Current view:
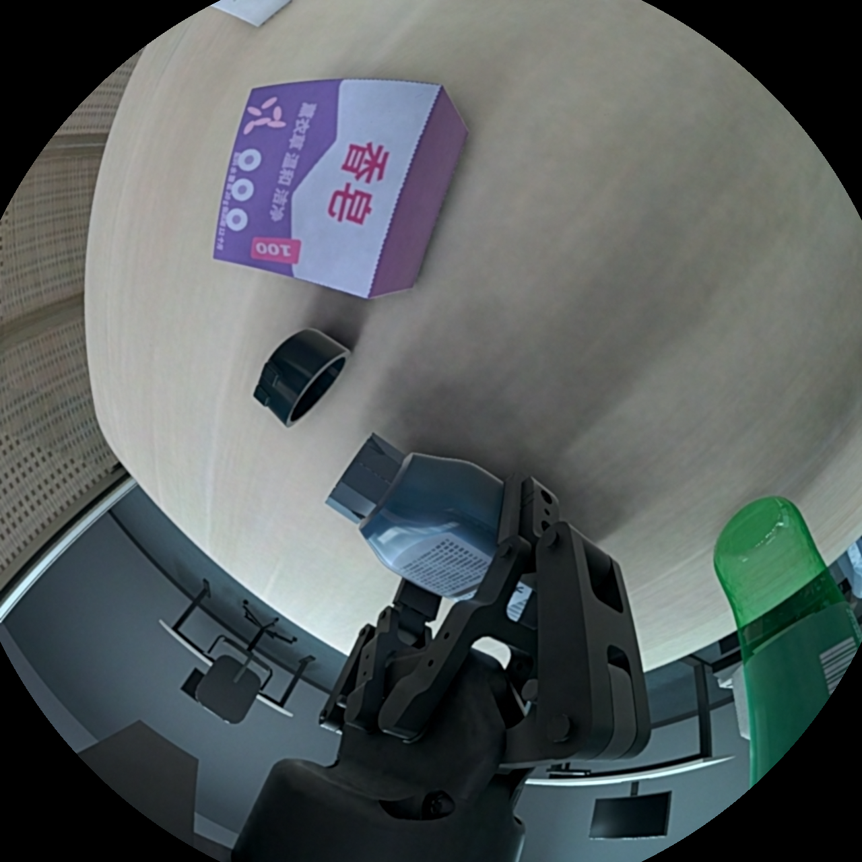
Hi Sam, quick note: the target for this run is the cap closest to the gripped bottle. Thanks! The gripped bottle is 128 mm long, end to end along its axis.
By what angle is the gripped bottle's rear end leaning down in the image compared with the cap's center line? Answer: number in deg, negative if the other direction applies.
-4

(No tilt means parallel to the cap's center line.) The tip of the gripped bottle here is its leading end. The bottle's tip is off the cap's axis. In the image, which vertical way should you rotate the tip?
Up

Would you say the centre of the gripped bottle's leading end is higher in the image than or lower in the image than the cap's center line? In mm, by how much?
lower, 16.1 mm

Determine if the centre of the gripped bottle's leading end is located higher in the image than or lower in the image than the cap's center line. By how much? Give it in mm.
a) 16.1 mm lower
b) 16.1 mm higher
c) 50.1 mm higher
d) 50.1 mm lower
a

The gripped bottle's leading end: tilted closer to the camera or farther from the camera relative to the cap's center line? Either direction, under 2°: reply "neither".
neither

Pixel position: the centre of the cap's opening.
[318, 389]

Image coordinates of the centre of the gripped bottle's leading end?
[348, 466]

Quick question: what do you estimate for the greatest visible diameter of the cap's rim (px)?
83 px

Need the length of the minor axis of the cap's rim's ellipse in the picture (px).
17 px

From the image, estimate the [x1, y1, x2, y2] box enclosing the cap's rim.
[290, 356, 345, 421]

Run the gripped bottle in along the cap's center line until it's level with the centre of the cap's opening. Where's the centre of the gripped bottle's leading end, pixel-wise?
[293, 419]
